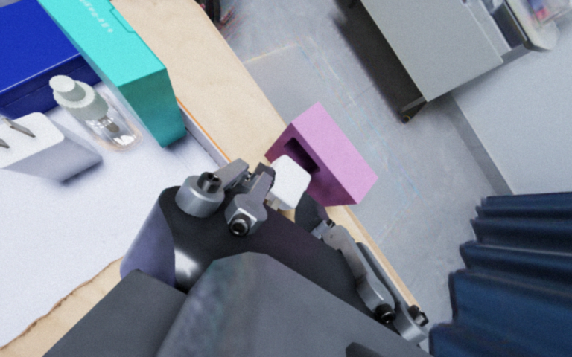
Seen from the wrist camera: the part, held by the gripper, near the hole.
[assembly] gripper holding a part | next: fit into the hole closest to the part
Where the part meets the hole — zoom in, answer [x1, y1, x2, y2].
[220, 110, 340, 230]
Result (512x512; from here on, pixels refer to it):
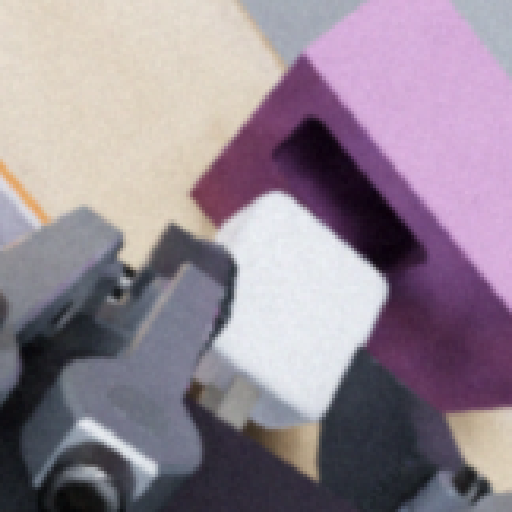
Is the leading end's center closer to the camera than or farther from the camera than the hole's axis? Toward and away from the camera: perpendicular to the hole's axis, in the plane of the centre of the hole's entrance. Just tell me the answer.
Farther
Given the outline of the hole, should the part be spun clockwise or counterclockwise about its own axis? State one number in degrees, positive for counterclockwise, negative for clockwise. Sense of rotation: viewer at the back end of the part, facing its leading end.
5
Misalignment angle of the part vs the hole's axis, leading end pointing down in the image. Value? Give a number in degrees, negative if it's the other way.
-16
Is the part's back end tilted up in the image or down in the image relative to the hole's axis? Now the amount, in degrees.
Down, 16 degrees
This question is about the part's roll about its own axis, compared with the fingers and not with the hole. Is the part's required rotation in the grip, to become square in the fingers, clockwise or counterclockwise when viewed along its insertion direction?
Counterclockwise
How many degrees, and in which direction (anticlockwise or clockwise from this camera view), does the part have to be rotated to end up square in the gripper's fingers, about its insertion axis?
7°, anticlockwise
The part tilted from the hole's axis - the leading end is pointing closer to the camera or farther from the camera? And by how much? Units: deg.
Farther, 6 degrees
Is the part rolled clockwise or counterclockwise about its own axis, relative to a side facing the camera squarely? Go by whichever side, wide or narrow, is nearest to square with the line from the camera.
Clockwise
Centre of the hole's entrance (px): (345,204)
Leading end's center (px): (311,245)
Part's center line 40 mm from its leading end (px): (229,396)
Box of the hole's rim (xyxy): [267, 110, 433, 284]
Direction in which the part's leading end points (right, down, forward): [0.43, -0.77, 0.47]
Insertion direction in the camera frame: [0.67, -0.62, 0.40]
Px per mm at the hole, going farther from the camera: 2.5
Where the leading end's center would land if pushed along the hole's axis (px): (332,226)
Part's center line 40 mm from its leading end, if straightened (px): (181,364)
